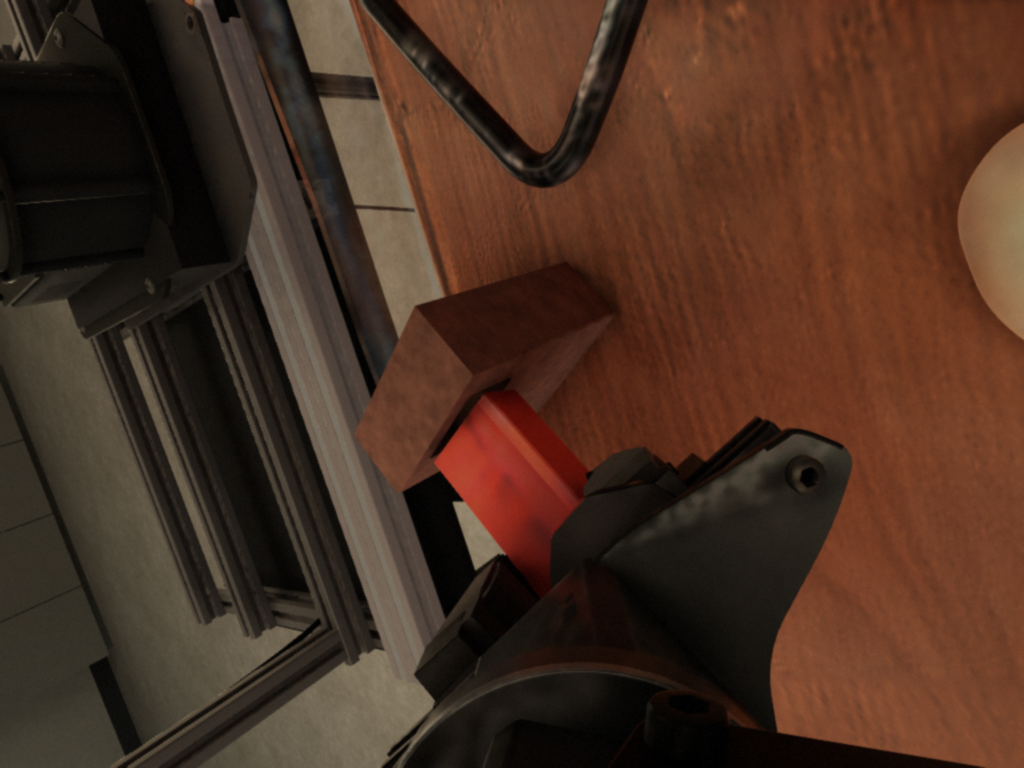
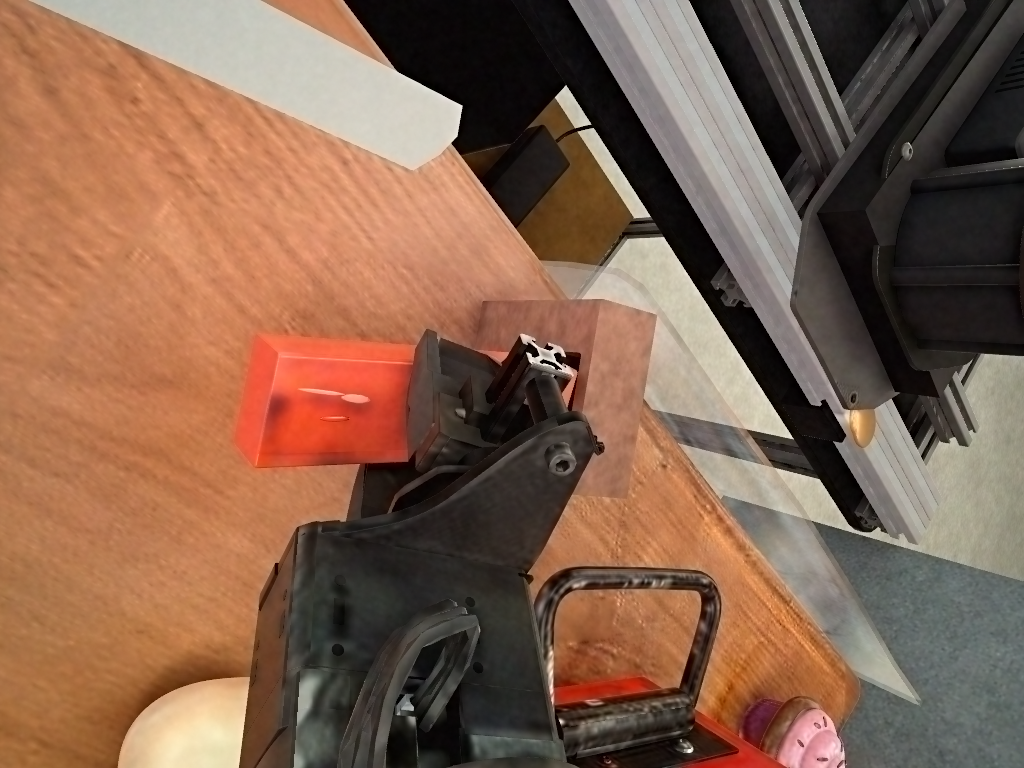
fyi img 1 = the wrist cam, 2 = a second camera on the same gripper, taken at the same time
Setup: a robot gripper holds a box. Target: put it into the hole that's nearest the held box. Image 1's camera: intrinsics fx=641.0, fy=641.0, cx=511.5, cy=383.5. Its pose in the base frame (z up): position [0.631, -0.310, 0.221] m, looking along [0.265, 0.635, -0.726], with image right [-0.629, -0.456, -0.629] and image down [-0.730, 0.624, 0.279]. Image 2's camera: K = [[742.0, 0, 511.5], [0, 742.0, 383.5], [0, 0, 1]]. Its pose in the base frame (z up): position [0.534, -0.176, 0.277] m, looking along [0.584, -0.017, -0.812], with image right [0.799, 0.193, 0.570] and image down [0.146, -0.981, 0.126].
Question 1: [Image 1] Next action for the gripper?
Swing the box's tail end 8° away from the camera, pivoting on its leading end. Roll it 16° counterclockwise, as seen from its tail end. Shift the box 3 mm away from the camera. Then push it straight in.

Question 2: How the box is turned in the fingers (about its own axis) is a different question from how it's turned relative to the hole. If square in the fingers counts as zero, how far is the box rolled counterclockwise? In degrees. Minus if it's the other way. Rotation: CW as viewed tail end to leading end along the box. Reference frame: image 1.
20

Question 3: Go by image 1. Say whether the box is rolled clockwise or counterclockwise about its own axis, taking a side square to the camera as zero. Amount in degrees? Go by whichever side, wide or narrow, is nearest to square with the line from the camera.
33° counterclockwise
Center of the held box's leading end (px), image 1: (473, 424)
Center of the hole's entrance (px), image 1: (470, 418)
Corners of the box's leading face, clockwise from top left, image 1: (483, 390), (515, 388), (463, 453), (430, 460)
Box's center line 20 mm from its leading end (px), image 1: (515, 478)
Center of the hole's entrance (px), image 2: (554, 400)
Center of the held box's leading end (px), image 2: (551, 405)
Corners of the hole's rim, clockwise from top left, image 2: (545, 350), (581, 352), (564, 454), (529, 445)
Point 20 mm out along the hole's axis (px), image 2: (502, 391)
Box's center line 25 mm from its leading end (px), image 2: (488, 402)
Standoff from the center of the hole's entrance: 3 mm
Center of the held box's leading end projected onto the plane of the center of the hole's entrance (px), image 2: (558, 406)
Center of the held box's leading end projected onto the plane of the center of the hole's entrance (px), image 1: (467, 417)

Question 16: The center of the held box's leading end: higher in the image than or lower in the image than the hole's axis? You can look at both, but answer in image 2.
Lower

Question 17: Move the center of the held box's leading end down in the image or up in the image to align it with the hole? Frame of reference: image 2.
Up
